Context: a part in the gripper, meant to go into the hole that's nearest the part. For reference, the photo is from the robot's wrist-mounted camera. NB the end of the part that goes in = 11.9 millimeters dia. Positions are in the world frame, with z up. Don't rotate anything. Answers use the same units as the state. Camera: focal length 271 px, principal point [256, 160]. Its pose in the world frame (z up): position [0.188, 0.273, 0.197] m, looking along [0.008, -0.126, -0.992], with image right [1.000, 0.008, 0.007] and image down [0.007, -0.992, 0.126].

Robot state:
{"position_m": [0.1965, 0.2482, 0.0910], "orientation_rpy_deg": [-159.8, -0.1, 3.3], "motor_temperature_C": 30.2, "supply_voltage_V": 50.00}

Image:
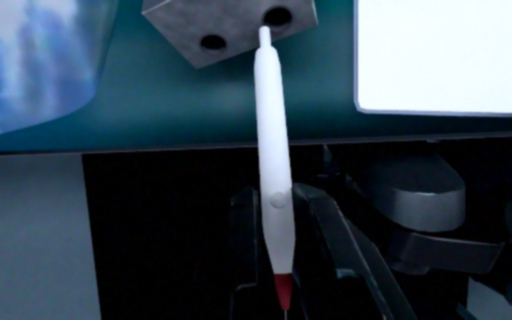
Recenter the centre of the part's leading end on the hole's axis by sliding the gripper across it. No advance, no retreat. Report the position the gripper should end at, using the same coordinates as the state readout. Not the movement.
[0.2029, 0.2499, 0.0934]

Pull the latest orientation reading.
[-159.8, -0.1, 3.3]

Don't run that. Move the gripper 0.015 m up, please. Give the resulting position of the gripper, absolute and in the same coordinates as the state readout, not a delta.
[0.1965, 0.2482, 0.1060]
